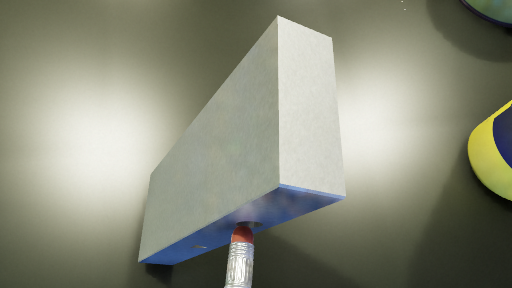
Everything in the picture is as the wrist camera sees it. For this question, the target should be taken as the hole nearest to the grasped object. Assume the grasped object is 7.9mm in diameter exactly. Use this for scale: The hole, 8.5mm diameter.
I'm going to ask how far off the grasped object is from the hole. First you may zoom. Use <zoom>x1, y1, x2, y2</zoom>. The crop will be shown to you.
<zoom>190, 188, 290, 288</zoom>
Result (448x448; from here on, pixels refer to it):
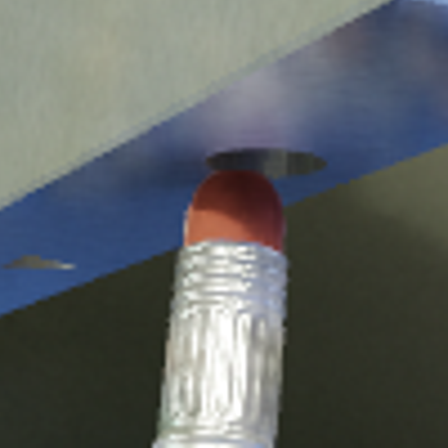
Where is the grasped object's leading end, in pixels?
[239, 175]
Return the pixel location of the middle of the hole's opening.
[265, 163]
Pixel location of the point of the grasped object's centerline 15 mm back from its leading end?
[220, 394]
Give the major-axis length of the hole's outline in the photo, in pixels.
122 px
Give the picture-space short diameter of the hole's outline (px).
28 px
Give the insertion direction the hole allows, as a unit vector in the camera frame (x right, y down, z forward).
[0.02, -0.90, 0.43]
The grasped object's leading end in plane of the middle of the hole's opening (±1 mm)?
Yes
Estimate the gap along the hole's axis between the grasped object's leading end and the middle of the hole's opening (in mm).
0.7 mm
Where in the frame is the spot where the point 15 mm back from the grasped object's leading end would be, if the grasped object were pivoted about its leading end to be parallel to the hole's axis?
[233, 404]
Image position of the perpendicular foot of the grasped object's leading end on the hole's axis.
[265, 173]
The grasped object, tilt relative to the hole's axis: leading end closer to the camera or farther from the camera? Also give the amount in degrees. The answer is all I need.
Farther, 11.3°
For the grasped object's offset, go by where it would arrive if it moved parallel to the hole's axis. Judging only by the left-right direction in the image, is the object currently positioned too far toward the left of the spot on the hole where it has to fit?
Yes
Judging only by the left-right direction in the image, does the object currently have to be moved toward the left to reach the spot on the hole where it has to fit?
No
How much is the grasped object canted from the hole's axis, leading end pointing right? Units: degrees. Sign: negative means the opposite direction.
3.0
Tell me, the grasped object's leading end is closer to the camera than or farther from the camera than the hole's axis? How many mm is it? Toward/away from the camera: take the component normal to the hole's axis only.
Farther, 0.6 mm
